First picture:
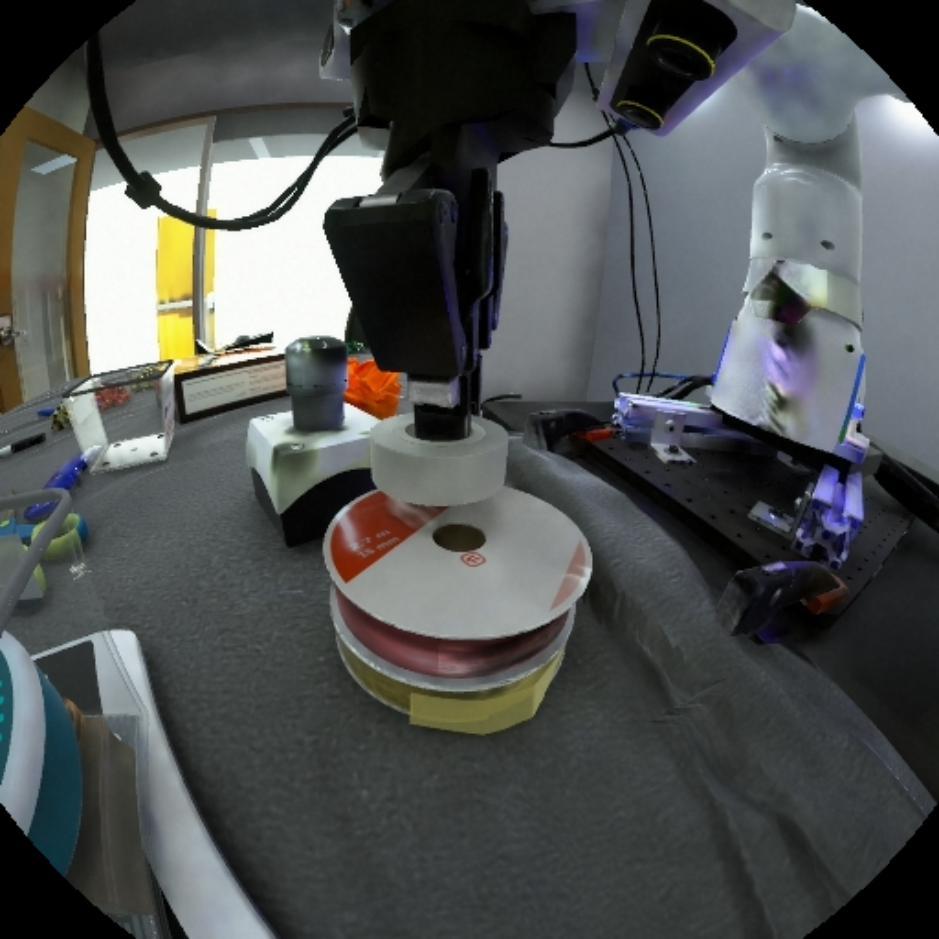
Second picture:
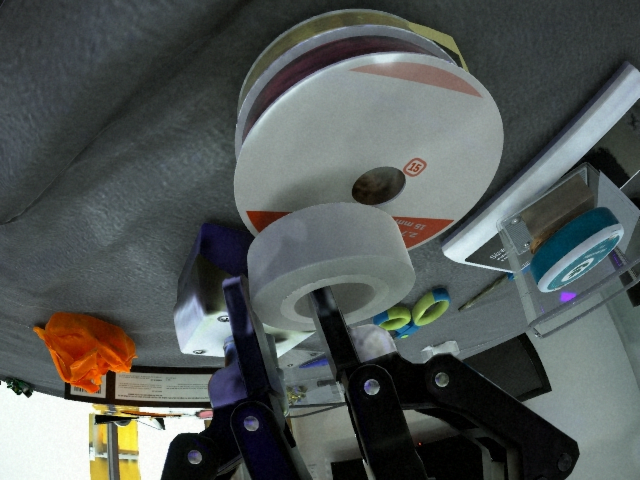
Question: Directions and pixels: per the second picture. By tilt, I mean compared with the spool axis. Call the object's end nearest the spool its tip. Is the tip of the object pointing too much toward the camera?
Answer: Yes
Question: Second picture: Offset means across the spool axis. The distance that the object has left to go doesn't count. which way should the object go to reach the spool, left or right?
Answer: right
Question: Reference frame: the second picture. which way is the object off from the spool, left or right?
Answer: left
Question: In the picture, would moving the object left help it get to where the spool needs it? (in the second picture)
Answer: No
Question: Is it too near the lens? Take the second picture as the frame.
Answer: No
